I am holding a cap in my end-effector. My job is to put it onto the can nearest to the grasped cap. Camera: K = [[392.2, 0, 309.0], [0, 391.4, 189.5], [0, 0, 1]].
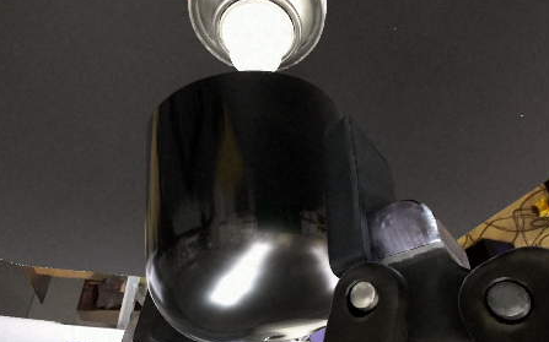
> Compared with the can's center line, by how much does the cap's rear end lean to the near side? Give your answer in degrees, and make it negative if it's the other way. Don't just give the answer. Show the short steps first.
If it were straight, the cap would be seen about 49° from end-on
It's seen about 53° from end-on
Its rear end leans 53 - 49 = 4° to the far side, so its leading end points to the near side
So: -4
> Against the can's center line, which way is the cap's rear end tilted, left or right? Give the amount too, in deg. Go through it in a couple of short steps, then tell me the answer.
Leading end at (248, 142)
50 mm back along its center line: (272, 326)
If it were straight, that would be at (237, 325)
The difference has a component of 36.1 px right
At about 4.77 px/mm, that's 36.1 / 4.77 = 7.6 mm
Its rear end leans asin(7.6 / 50) = 9° that way, so its leading end points left
So: right, 9°
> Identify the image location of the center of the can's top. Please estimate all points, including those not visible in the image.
(255, 58)
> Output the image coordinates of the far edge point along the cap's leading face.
(244, 190)
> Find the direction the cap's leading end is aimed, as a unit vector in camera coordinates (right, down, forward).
[-0.18, -0.86, 0.48]
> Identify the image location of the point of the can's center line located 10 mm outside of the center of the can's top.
(254, 77)
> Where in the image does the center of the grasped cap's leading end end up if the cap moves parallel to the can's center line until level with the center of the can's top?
(253, 52)
